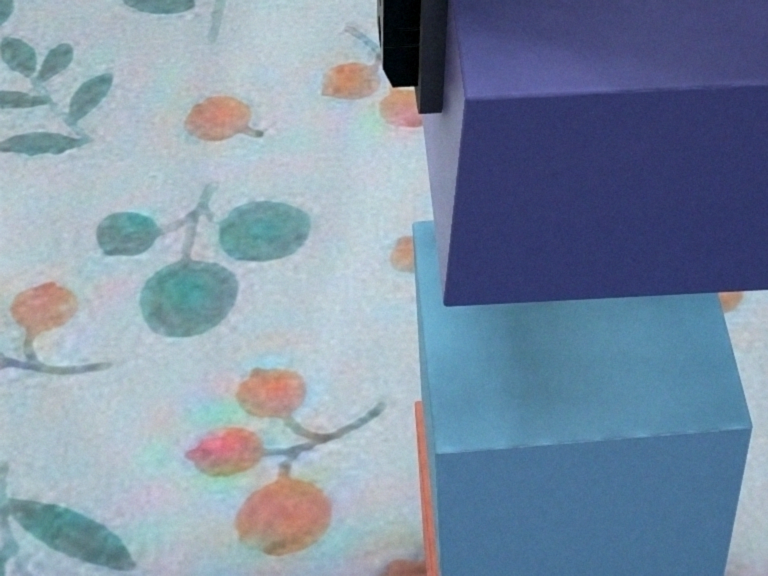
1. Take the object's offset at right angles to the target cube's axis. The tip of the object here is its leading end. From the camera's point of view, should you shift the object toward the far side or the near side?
The near side
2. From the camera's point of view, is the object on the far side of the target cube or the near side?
The far side
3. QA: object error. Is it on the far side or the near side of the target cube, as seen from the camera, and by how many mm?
Far side, 11 mm
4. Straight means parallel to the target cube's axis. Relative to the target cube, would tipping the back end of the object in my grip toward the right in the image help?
No
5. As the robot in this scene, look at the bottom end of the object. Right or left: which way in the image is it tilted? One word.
left
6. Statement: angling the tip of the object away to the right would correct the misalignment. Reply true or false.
true
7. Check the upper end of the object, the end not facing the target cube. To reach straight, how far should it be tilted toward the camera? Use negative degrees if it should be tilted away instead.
-9°
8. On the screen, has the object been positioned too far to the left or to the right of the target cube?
It has been positioned too far to the right.
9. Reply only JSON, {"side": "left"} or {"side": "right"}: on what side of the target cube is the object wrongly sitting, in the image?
{"side": "right"}
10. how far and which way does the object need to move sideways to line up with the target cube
2 mm left
